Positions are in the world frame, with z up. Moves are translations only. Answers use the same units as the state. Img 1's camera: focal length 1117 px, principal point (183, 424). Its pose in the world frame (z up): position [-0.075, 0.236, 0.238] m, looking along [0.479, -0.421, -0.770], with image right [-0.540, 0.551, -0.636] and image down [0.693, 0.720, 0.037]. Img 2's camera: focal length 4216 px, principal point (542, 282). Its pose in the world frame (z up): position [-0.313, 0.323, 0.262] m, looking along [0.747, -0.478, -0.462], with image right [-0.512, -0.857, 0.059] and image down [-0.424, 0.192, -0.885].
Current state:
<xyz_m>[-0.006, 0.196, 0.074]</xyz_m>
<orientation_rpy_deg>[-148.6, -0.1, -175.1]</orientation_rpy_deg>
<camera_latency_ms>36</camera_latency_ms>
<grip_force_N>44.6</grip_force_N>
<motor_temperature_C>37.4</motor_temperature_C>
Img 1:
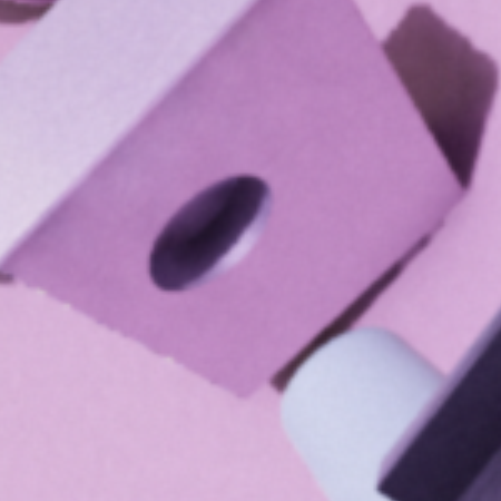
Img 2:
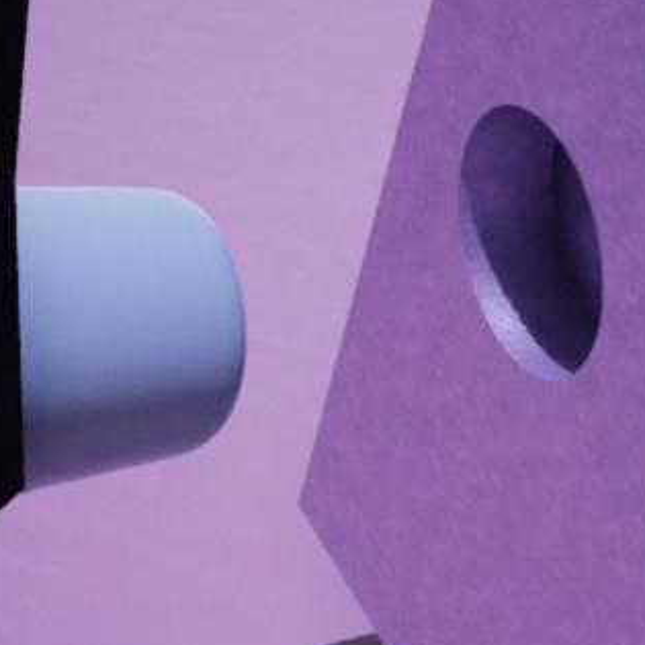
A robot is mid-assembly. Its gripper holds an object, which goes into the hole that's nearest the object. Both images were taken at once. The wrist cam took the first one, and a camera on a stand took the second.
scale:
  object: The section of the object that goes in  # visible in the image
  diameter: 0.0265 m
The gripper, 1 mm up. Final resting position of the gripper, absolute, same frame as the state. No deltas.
[-0.006, 0.196, 0.075]
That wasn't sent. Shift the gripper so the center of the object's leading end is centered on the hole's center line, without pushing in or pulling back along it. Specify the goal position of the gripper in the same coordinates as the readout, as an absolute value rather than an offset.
[-0.006, 0.196, 0.074]
